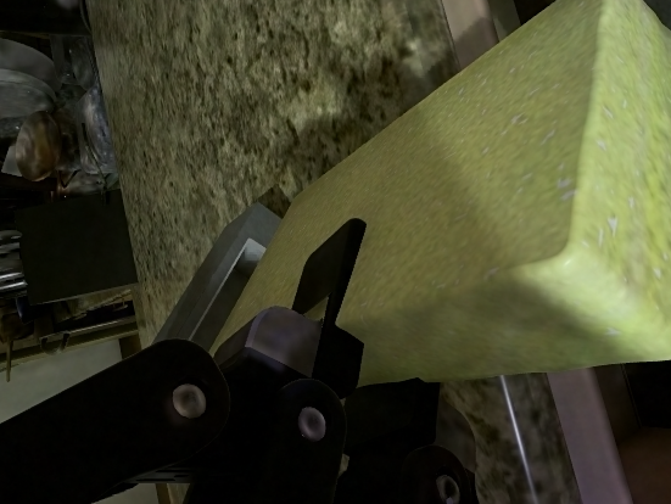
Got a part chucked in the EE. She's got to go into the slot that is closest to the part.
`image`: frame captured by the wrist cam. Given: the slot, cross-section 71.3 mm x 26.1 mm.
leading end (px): (278, 292)
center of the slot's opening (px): (237, 310)
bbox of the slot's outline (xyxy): [179, 242, 285, 387]
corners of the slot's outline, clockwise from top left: (248, 242), (285, 268), (224, 387), (179, 360)
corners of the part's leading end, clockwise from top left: (293, 196), (341, 233), (260, 408), (197, 369)
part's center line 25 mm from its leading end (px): (319, 273)
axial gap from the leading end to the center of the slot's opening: 102.1 mm
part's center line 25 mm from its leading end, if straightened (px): (319, 274)
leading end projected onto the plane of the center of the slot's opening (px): (180, 336)
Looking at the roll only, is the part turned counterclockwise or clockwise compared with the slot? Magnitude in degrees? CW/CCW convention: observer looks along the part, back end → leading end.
0°
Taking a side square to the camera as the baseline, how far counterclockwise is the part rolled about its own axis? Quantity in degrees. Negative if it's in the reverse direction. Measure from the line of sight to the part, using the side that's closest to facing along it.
35
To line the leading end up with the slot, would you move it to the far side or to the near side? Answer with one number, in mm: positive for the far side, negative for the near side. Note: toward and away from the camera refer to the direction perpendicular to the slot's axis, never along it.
32.0
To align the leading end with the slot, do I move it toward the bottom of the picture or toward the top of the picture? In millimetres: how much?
0.2 mm up
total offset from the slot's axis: 32.0 mm
